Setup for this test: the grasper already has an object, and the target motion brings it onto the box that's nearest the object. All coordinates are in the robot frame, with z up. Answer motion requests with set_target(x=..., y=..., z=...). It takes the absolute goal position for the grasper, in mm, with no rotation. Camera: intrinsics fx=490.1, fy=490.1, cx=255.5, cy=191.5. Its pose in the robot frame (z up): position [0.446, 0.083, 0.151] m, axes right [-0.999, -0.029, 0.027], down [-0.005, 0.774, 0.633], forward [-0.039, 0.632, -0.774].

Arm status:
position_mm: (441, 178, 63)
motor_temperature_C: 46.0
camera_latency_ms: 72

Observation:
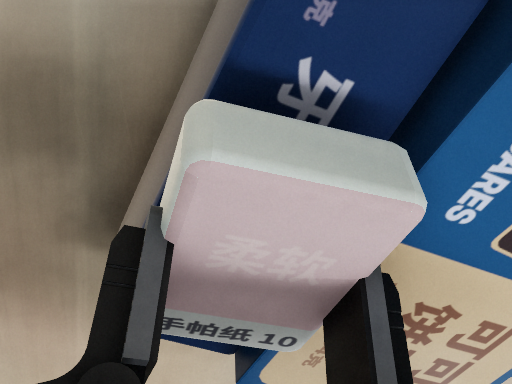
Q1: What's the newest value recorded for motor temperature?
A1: 46.0 C
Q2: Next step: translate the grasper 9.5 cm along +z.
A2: set_target(x=441, y=178, z=158)
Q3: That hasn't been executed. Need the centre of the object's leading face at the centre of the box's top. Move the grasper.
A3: set_target(x=441, y=178, z=54)
